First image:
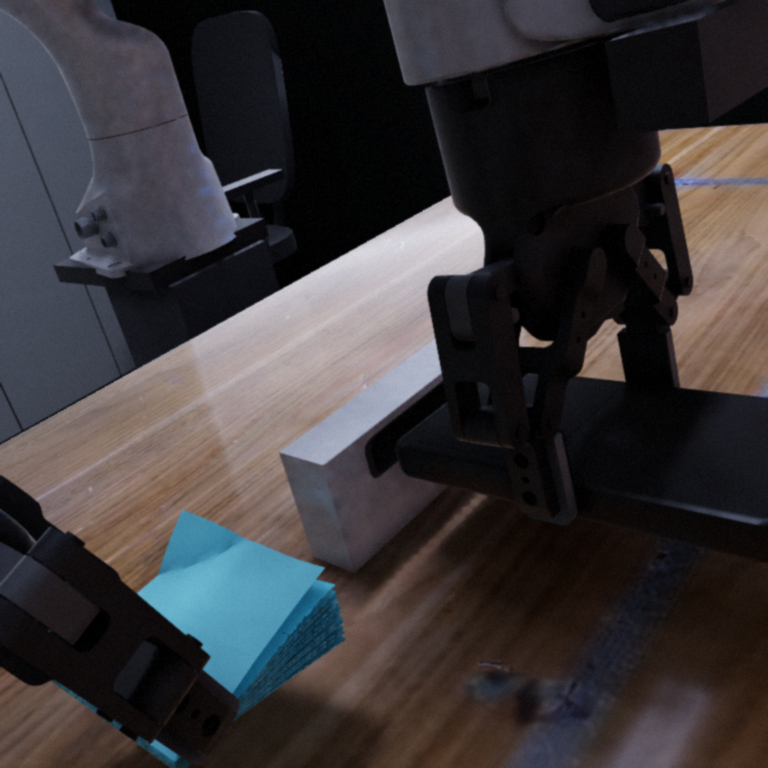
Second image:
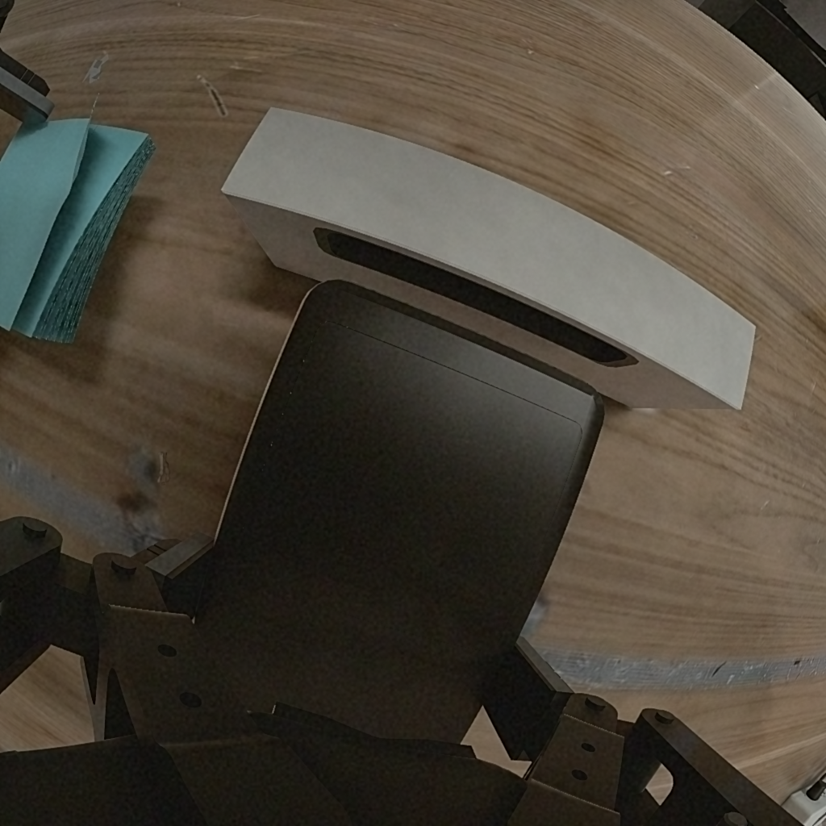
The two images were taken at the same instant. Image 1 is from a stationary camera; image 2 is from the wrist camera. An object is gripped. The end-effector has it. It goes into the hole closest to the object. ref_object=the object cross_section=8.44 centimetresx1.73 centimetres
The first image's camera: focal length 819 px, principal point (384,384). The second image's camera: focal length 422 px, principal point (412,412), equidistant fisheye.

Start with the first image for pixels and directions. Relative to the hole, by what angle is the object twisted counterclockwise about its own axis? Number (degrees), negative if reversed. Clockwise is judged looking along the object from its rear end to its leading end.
-1
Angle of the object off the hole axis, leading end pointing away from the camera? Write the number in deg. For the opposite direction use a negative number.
2
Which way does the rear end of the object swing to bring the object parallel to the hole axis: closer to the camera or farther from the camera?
Farther
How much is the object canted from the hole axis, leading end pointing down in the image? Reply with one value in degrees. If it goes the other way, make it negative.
2
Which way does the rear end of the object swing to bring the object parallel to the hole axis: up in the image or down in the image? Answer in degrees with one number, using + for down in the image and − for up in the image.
2
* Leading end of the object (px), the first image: (445,416)
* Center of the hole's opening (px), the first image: (429,413)
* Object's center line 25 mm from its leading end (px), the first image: (487,424)
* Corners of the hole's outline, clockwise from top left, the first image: (368,441), (475,356), (481,389), (377,476)
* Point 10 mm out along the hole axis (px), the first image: (445,416)
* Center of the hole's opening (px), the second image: (481,299)
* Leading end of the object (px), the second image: (469,334)
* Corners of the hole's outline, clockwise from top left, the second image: (324,228), (634,357), (599,363), (332,255)
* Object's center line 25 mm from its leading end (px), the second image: (436,424)
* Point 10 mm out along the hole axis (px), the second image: (469,333)
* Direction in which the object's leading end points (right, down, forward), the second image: [0.36, -0.93, 0.07]
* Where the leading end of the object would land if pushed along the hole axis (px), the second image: (482,299)
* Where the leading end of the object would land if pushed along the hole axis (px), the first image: (429,413)
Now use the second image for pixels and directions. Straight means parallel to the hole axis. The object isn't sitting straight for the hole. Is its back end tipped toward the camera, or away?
Toward
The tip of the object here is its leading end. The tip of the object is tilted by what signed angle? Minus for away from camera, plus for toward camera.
-3°
